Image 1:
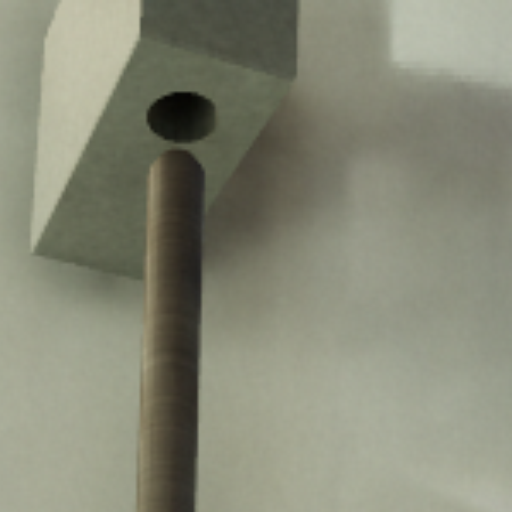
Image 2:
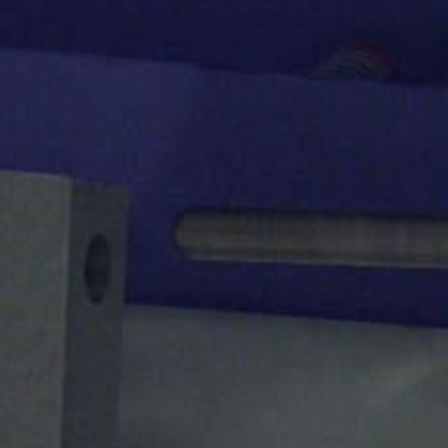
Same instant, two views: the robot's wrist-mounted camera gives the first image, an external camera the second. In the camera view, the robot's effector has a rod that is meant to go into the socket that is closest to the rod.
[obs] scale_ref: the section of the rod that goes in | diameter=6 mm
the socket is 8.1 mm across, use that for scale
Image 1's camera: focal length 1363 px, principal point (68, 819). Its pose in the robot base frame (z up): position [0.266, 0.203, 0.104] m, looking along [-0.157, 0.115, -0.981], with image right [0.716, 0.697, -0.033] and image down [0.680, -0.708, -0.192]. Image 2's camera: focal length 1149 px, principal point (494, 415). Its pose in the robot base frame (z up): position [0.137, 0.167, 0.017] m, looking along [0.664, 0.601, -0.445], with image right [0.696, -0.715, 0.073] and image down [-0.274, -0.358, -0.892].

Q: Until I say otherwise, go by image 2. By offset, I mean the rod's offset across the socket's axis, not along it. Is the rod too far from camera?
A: No
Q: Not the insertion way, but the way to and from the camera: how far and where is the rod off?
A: 2.4 mm too close to the camera
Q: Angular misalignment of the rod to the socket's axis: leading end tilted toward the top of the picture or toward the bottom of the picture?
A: down
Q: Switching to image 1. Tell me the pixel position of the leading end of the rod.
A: (176, 159)
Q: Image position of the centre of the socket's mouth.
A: (183, 118)
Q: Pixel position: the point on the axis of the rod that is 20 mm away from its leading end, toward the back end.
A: (171, 325)
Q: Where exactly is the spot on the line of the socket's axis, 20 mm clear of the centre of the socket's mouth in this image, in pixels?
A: (175, 280)
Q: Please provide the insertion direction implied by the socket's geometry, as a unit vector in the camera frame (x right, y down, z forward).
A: [0.06, -0.98, 0.19]
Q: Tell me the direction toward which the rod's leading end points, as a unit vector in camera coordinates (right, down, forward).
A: [0.05, -0.97, 0.24]
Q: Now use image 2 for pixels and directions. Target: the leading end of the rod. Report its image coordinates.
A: (174, 231)
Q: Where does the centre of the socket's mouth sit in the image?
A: (97, 268)
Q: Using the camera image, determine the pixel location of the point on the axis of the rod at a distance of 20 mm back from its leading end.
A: (351, 237)
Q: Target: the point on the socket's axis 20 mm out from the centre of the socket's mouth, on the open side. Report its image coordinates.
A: (270, 284)
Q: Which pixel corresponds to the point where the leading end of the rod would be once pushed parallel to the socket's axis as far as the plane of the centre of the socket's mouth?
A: (92, 224)
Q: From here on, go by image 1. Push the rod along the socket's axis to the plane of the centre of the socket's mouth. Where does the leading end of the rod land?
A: (180, 82)
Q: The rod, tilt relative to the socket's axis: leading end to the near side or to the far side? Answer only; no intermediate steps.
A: far side
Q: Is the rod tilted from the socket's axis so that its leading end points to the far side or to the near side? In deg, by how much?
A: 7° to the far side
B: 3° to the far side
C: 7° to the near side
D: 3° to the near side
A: B
